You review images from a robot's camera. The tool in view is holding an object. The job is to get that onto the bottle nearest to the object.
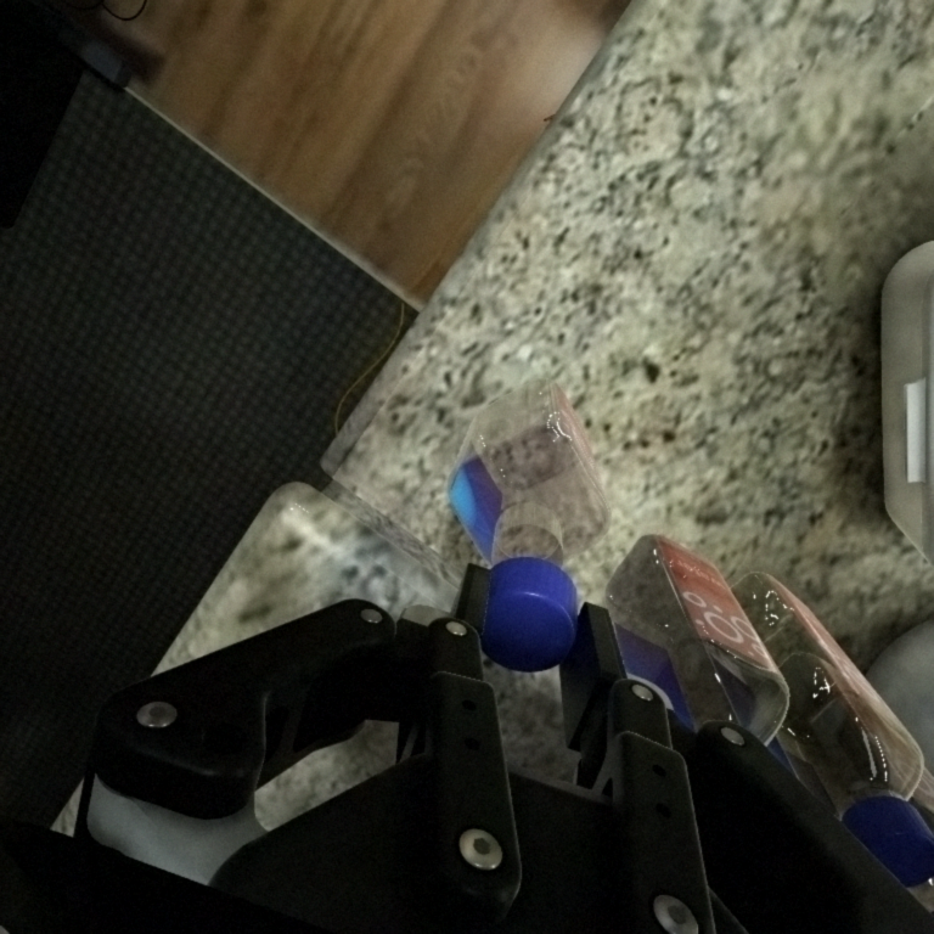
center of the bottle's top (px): [526, 557]
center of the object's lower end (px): [527, 598]
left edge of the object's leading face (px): [478, 594]
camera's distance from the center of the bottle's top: 21.7 cm
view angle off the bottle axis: 26.6 degrees
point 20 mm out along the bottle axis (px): [526, 585]
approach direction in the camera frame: [0.11, -0.31, 0.94]
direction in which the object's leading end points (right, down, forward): [0.16, -0.41, 0.90]
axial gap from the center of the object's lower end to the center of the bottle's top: 29.1 mm
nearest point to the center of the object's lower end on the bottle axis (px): [525, 599]
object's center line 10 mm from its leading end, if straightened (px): [527, 616]
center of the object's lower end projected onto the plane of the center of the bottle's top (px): [528, 556]
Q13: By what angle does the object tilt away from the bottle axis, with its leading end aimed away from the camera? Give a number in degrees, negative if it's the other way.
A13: -6.5
